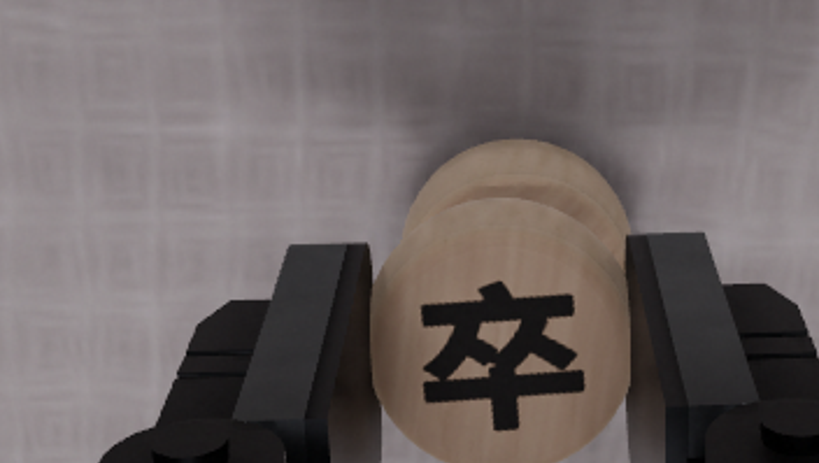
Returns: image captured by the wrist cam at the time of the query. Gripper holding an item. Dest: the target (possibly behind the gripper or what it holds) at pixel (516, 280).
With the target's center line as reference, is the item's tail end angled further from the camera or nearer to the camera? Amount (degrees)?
nearer, 10°
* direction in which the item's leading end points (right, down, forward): [-0.03, -0.31, 0.95]
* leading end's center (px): (501, 315)
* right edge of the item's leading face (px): (628, 316)
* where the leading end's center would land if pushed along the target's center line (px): (503, 221)

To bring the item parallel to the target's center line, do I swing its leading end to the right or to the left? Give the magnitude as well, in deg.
right, 1°

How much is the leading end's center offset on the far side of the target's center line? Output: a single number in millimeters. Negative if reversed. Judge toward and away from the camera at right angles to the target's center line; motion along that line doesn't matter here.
-7

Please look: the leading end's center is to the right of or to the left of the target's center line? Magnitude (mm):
left, 1 mm
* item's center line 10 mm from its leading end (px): (501, 354)
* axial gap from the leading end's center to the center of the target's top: 19 mm
